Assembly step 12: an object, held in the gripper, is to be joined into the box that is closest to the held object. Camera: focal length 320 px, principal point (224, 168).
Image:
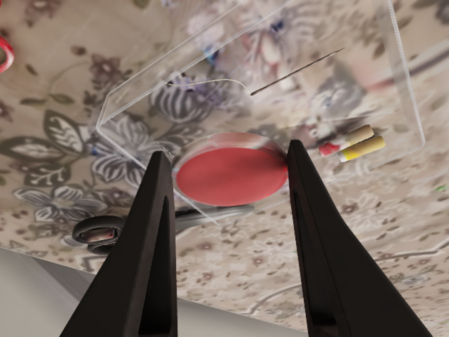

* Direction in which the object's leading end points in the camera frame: [-0.06, -0.83, 0.55]
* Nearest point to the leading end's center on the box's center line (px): (271, 148)
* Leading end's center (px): (229, 168)

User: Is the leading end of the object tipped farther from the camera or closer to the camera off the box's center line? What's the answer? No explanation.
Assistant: Closer
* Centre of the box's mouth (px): (268, 137)

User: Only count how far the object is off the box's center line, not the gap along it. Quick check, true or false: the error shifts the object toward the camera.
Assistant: False

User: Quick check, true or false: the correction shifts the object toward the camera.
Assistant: True
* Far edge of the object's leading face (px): (235, 195)
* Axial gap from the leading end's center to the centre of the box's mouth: 5.9 mm
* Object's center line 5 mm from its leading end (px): (230, 178)
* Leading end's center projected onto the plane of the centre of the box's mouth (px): (228, 157)
